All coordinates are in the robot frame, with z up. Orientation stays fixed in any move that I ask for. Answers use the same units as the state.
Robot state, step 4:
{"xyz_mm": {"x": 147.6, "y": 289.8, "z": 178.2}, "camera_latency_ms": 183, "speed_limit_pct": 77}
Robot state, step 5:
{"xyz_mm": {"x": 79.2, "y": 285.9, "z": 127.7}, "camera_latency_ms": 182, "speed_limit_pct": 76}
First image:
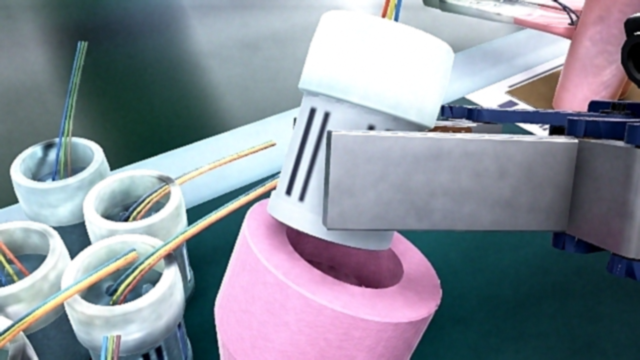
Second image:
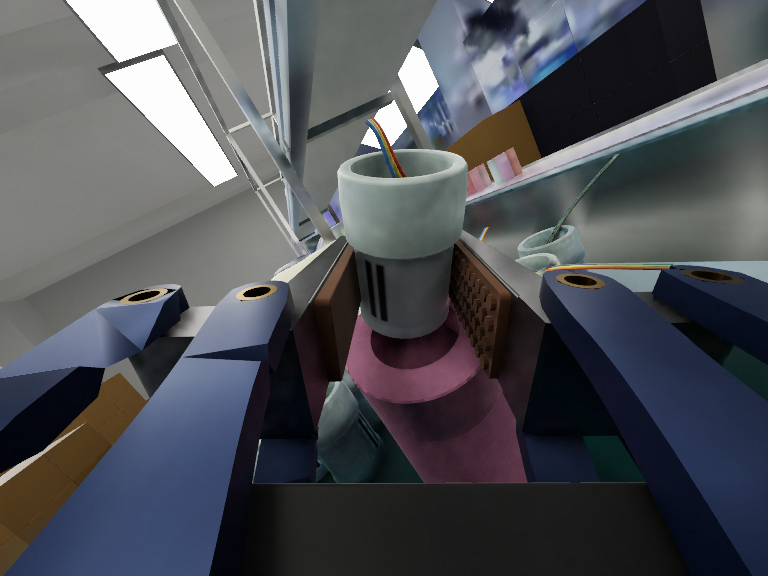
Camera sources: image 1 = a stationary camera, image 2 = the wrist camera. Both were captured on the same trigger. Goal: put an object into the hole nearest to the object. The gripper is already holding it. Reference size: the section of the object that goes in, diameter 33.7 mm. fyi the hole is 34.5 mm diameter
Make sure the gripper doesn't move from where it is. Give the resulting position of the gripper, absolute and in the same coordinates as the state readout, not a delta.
{"x": 79.2, "y": 285.9, "z": 127.7}

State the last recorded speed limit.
76%

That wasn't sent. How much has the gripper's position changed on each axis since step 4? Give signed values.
{"x": -68.4, "y": -3.9, "z": -50.5}

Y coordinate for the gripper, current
285.9 mm
